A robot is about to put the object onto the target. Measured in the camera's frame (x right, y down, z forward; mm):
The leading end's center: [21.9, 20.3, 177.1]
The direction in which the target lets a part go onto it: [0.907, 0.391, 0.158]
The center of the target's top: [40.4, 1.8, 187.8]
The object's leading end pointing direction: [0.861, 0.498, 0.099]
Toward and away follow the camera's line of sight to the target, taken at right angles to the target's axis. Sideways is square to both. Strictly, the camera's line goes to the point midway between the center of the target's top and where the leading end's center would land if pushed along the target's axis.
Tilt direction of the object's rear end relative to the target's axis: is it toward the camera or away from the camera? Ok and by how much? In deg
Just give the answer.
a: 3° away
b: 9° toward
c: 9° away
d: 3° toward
a
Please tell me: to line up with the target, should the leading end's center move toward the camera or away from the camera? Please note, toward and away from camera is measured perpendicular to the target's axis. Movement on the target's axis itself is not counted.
away
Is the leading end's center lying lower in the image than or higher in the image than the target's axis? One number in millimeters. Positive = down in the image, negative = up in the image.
24.3
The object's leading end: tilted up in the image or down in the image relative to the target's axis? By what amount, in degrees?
7° down
